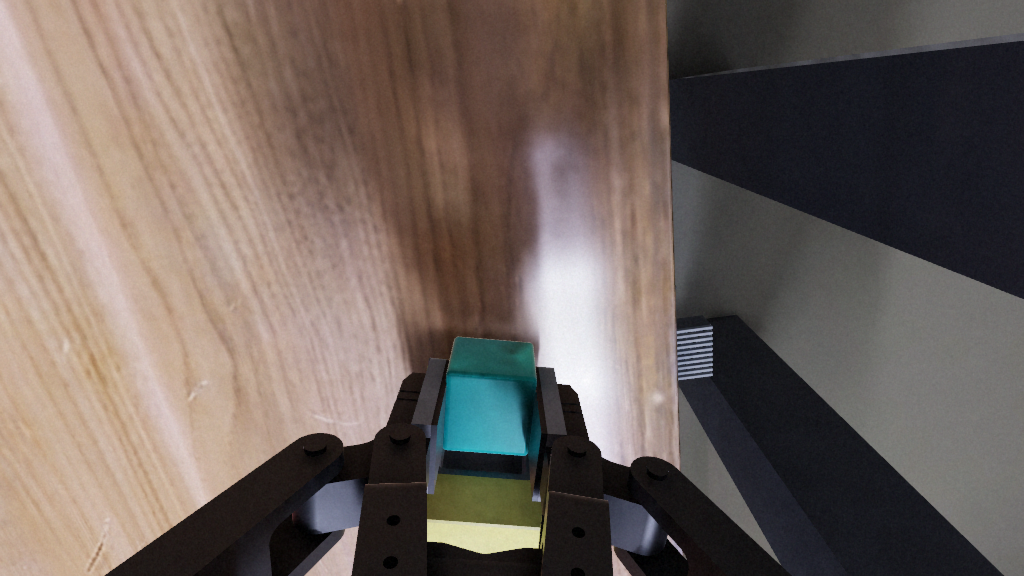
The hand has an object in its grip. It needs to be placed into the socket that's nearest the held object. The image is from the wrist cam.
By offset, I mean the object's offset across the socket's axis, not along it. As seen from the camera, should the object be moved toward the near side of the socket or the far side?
far
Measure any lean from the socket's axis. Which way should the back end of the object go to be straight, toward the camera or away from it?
Toward the camera, by 21.6°.
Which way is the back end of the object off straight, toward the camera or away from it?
Away from the camera, by 21.6°.
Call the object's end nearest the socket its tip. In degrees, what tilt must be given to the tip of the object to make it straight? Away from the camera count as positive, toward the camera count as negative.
+21.6°
